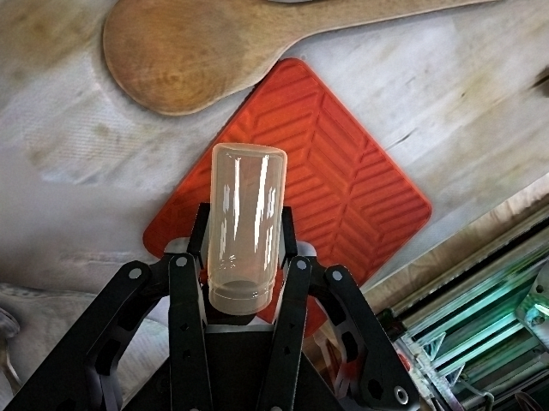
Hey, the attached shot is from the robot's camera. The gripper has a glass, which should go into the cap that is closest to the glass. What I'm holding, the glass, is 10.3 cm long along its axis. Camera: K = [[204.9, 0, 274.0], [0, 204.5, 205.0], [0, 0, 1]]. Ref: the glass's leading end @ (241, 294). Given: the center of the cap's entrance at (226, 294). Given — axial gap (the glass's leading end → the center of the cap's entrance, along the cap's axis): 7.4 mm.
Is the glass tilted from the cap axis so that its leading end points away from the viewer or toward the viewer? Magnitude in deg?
Toward, 6.4°
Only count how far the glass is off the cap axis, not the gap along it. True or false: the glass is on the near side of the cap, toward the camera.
True
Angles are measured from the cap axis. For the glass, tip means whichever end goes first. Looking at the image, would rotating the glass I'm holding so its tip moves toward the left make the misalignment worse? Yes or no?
Yes
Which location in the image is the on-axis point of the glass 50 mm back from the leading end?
(245, 227)
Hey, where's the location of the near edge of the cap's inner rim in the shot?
(227, 318)
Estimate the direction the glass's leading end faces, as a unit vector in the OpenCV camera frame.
[-0.09, 0.98, 0.15]
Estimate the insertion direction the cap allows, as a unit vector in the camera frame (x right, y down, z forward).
[0.01, 0.96, 0.29]
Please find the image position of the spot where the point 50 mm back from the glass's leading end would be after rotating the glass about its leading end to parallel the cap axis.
(236, 230)
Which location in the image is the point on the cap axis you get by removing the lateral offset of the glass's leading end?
(226, 286)
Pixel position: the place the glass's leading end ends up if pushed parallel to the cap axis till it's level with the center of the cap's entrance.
(241, 302)
